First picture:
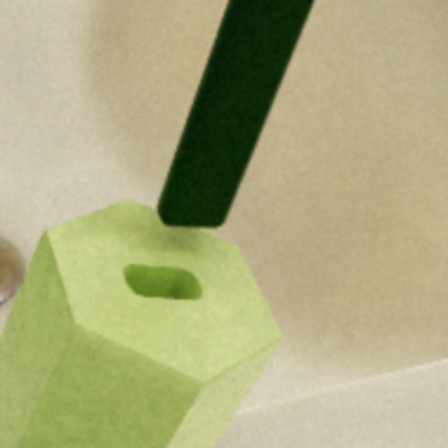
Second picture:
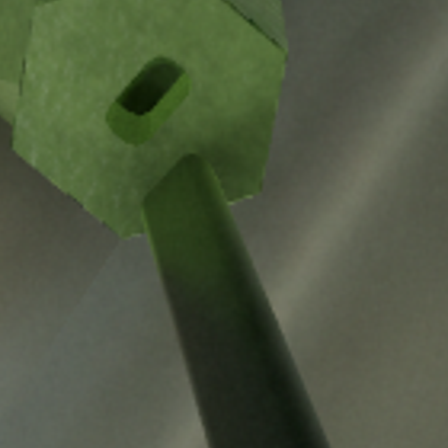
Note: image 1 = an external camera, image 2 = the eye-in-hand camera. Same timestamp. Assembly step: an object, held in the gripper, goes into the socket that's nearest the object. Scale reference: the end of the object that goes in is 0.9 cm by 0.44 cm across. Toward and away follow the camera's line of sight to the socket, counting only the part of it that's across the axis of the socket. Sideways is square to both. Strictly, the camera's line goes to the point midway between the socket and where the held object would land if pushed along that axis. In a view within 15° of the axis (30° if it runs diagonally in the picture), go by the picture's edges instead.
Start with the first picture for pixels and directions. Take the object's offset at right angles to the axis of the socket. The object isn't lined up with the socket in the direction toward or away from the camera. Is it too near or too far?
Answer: Too far
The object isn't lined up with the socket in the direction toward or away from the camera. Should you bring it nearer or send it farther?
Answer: Nearer
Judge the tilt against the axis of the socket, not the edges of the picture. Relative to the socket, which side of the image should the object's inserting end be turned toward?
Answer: Left
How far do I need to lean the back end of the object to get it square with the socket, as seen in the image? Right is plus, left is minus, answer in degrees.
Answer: 5.4°
